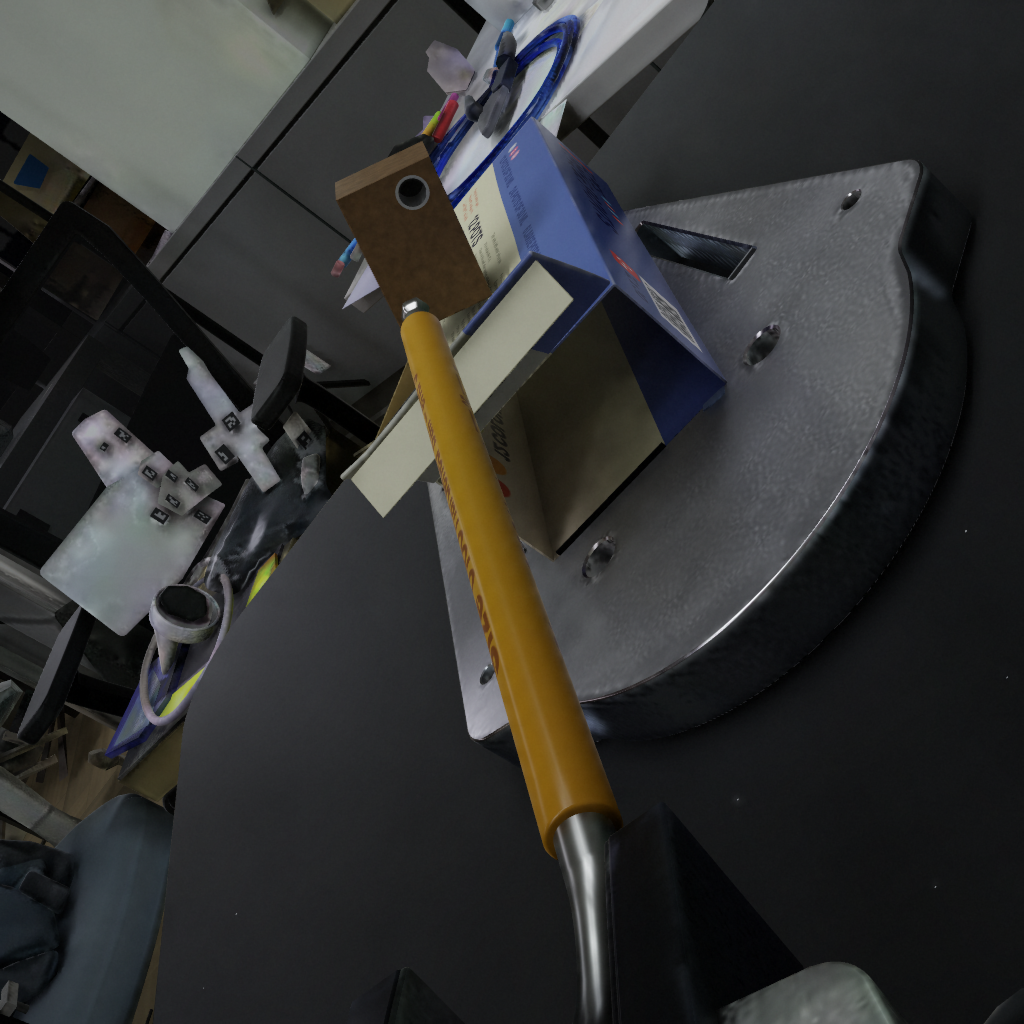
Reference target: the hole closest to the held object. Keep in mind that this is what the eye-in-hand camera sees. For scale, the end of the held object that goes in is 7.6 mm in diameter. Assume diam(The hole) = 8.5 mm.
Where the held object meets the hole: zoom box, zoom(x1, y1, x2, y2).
zoom(220, 100, 530, 410)
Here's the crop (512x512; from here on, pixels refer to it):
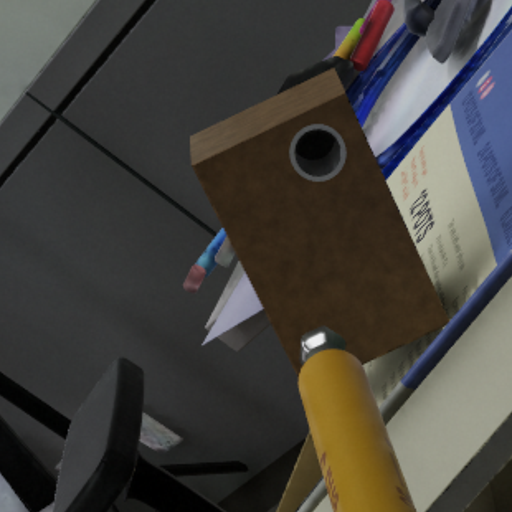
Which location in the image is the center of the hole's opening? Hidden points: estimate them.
(317,153)
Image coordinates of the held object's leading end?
(320,344)
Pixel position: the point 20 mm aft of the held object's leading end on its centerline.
(341,408)
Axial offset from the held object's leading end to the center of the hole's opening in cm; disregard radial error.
Unclear when looking along the axis: about 11.40 to 15.30 cm. A side view would help.
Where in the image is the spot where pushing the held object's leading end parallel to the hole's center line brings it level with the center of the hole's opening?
(266,119)
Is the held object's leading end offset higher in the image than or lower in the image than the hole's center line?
Higher
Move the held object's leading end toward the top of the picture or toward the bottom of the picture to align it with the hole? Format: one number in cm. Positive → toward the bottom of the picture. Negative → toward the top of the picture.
0.62
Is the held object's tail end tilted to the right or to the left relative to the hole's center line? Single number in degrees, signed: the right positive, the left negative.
2
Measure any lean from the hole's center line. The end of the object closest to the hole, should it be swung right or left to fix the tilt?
It should be swung right.
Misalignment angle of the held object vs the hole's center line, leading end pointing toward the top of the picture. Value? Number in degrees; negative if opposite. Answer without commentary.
4
